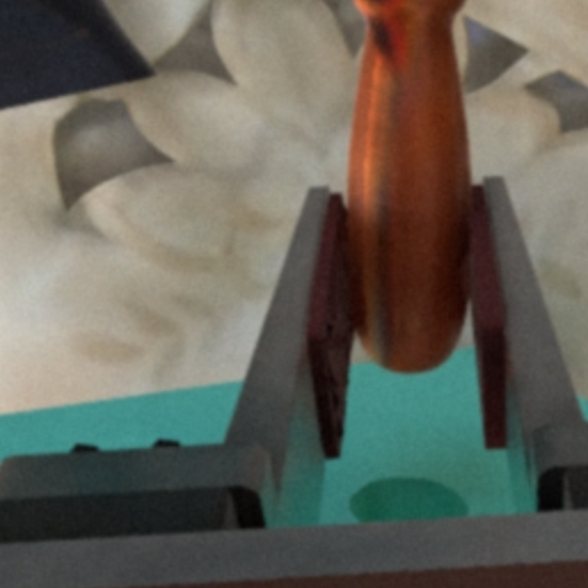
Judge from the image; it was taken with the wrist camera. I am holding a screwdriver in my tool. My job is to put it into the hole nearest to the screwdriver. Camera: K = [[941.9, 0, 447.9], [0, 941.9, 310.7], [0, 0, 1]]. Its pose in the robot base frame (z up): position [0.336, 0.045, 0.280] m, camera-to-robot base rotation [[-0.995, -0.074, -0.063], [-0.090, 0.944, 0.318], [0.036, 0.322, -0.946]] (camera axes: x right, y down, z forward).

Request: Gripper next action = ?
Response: Tilt the screwdriver's rear end 4° right and 5° away from the camera, pivoting on its leading end. Shift the screwdriver 2.1 mm right and 2.5 mm away from the camera. Then guide it straight in.
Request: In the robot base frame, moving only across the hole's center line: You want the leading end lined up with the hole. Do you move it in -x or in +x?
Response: -x
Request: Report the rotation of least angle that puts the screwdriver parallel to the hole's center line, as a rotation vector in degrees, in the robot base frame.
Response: [5, 0, -4]
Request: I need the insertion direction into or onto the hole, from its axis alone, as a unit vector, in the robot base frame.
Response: [0.00, 1.00, 0.00]
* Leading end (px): (409, 364)
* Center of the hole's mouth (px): (409, 506)
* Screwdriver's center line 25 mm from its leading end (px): (409, 225)
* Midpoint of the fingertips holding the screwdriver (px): (410, 243)
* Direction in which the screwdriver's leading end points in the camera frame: [-0.02, 0.92, 0.40]
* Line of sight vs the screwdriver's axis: 63°
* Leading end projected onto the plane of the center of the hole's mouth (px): (397, 512)
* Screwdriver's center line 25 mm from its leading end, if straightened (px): (421, 222)
